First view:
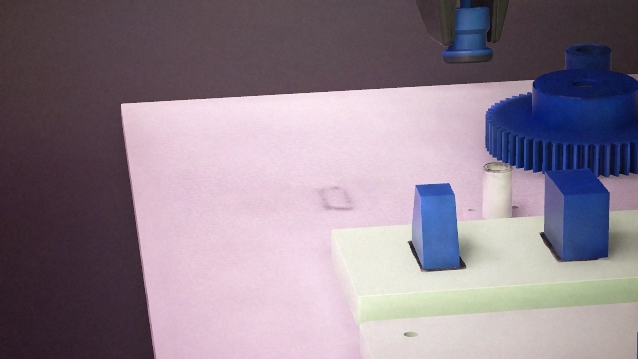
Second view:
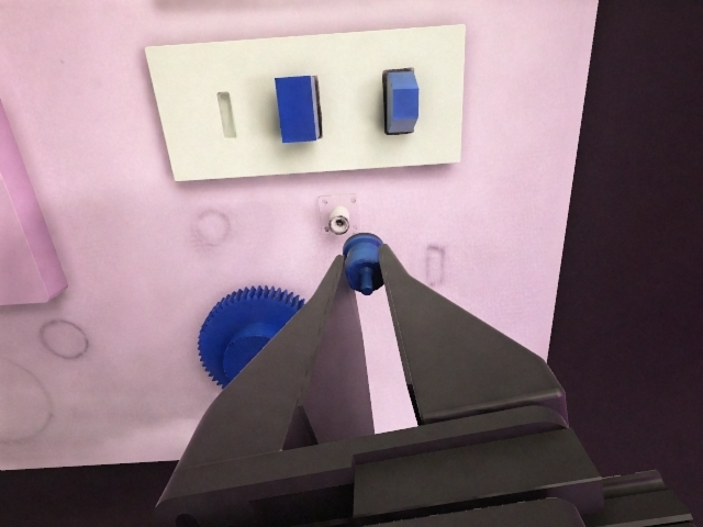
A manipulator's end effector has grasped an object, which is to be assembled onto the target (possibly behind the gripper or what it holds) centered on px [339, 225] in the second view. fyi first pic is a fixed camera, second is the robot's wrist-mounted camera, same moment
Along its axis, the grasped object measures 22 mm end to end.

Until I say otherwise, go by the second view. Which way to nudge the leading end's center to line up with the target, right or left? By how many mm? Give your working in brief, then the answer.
Leading end at (363, 249), target at (339, 225)
Gap along the axis ≈ 31.1 mm
Pushed straight on, it lands at (360, 222)
Its miss has a component of 21.7 px right
Scale that way ≈ 2.47 px/mm
Offset = 21.7 / 2.47 = 8.8 mm
=> left, 8.8 mm
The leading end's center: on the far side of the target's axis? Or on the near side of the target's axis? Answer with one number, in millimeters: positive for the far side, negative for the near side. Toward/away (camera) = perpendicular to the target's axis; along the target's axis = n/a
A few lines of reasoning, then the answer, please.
The second view: leading end at (363, 249), target at (339, 225)
The first view: leading end at (467, 61), target at (498, 166)
Let g be the gap along the axis, d the offset away from the second view's camera, and s the offset to the right in the second view
s ≈ 8.8 mm
In the second view it looks 7.8 mm out along the axis: 0.3 g + 0.95 d - 0.08 s = 7.8
In the first view it looks 28.7 mm out along the axis: 0.95 g + 0.31 d - 0.05 s = 28.7
Solving: g = 30.9 mm, d = -0.8 mm
=> -0.8
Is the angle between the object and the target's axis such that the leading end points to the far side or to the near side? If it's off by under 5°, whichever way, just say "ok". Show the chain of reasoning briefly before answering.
Leading end at (363, 249)
20 mm back along its center line: (366, 287)
If it were straight, that would be at (366, 274)
The difference has a component of 13.7 px to the far side
At about 3.08 px/mm, that's 13.7 / 3.08 = 4.4 mm
Its rear end leans asin(4.4 / 20) = 13° that way, so its leading end points to the near side
=> near side
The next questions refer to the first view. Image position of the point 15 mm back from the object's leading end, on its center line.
(465, 7)
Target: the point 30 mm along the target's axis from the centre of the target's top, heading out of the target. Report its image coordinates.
(498, 63)
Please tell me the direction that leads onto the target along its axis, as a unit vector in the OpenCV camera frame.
[0.02, 0.95, 0.32]
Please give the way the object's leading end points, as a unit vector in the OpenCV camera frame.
[0.05, 0.99, 0.10]
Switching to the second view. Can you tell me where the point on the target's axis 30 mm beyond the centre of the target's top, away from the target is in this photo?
(337, 252)
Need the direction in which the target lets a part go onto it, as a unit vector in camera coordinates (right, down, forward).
[-0.01, -0.39, 0.92]
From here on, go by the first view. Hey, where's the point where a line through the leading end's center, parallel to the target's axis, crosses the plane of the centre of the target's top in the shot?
(467, 168)
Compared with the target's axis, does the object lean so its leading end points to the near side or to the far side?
near side
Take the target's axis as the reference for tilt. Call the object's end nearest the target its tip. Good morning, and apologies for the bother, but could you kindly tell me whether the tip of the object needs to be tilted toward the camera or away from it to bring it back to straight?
Away
